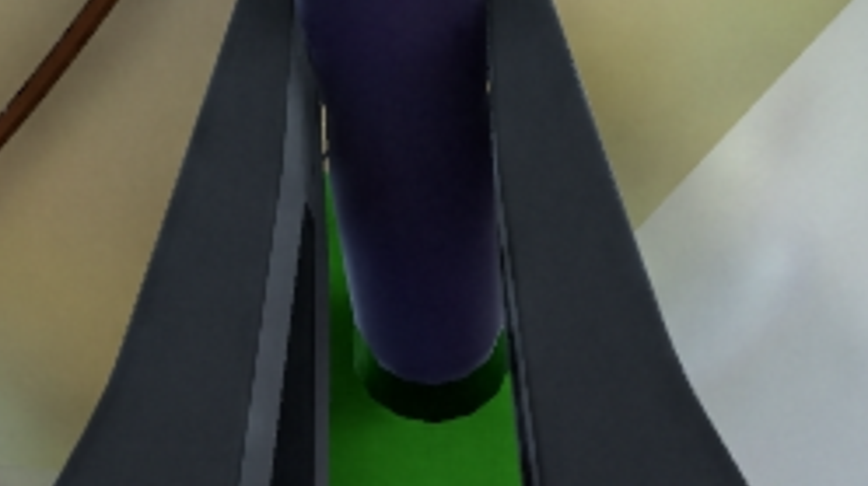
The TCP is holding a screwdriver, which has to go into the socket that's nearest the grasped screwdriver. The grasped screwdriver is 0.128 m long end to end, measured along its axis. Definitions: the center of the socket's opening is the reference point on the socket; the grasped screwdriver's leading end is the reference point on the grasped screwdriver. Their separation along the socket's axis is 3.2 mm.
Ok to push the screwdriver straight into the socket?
No. Tilt the screwdriver's rear end 5° right and 4° toward the camera, pivoting on its leading end. Then slide it straight in.
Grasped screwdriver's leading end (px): (433, 332)
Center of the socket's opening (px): (431, 347)
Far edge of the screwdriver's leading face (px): (437, 275)
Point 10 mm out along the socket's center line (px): (434, 292)
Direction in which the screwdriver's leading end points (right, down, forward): [0.11, 0.63, 0.77]
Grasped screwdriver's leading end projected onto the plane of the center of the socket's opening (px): (432, 349)
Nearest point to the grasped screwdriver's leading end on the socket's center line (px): (432, 330)
